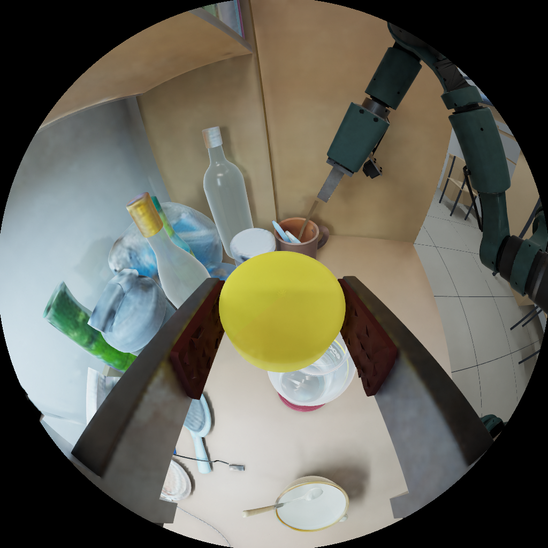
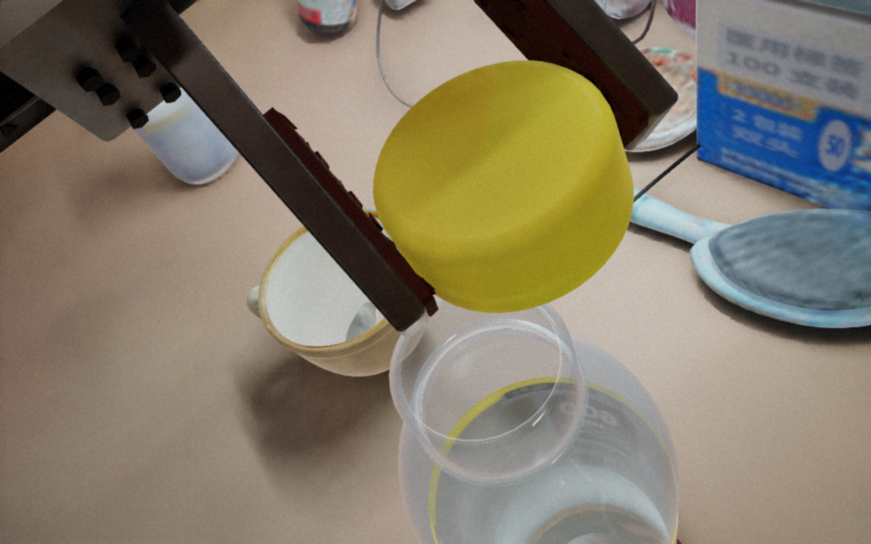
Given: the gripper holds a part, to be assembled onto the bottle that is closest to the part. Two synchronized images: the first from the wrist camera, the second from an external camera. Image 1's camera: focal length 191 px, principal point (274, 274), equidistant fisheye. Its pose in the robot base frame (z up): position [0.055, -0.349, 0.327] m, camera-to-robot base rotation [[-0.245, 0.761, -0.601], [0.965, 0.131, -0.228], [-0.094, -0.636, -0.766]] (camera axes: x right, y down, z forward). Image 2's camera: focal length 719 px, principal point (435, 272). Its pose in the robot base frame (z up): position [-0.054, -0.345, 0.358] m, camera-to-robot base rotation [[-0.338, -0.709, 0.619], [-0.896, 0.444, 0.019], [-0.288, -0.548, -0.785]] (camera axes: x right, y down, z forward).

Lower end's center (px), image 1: (281, 319)
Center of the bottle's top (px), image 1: (321, 334)
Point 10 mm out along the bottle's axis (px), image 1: (324, 326)
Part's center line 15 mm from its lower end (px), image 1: (282, 298)
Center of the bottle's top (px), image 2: (478, 361)
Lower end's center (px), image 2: (514, 211)
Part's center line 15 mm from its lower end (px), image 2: (487, 155)
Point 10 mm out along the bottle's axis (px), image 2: (465, 337)
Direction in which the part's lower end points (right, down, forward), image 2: [0.37, 0.51, 0.78]
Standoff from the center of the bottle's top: 27 mm
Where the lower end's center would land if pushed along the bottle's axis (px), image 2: (541, 293)
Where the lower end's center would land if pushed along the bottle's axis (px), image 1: (284, 342)
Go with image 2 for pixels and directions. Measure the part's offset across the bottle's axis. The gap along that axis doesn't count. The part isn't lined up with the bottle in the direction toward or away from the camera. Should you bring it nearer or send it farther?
Nearer
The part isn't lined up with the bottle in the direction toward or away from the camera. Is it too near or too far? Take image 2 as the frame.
Too far
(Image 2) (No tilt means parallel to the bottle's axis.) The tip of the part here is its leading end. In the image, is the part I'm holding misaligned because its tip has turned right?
Yes
